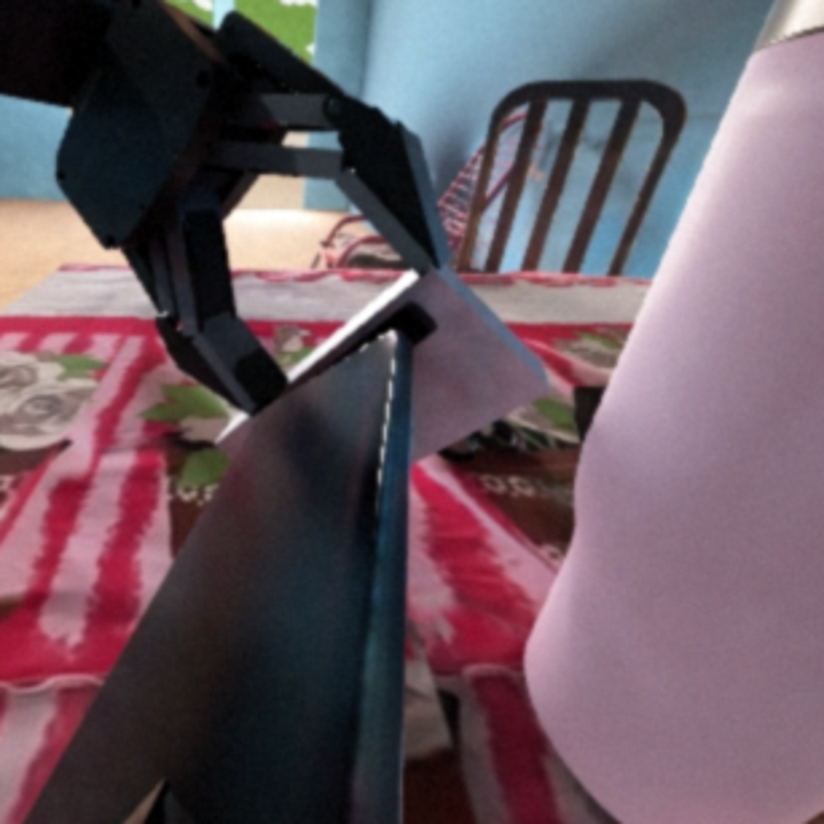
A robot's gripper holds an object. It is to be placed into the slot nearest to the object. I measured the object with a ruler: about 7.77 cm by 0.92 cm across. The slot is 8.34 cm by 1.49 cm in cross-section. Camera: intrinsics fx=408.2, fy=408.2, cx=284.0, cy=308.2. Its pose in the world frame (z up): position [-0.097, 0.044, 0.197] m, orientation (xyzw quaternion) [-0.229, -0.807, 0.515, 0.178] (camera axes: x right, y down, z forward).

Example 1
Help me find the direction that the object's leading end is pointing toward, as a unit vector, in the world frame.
[-0.77, -0.63, -0.01]

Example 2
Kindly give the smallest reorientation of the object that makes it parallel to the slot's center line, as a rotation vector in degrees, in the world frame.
[0, 1, -4]

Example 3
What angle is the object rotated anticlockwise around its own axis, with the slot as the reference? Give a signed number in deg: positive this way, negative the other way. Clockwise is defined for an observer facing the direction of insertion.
-7

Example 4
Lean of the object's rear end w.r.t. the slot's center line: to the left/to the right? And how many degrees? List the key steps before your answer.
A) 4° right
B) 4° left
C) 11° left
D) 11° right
Leading end at (330,377)
50 mm back along its center line: (299,460)
If it were straight, that would be at (288,458)
The difference has a component of 10.7 px to the right
At about 3.27 px/mm, that's 10.7 / 3.27 = 3.3 mm
Its rear end leans asin(3.3 / 50) = 4° that way, so its leading end points to the left
So: A

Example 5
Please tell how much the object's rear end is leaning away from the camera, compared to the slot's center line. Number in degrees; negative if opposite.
-2

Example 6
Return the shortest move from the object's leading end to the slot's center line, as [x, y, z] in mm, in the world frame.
[-2.6, 3.7, -1.3]
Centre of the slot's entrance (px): (343,376)
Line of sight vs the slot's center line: 34°
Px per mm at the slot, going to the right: 2.4
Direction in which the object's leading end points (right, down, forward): [0.29, -0.36, 0.88]
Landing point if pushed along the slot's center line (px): (333,371)
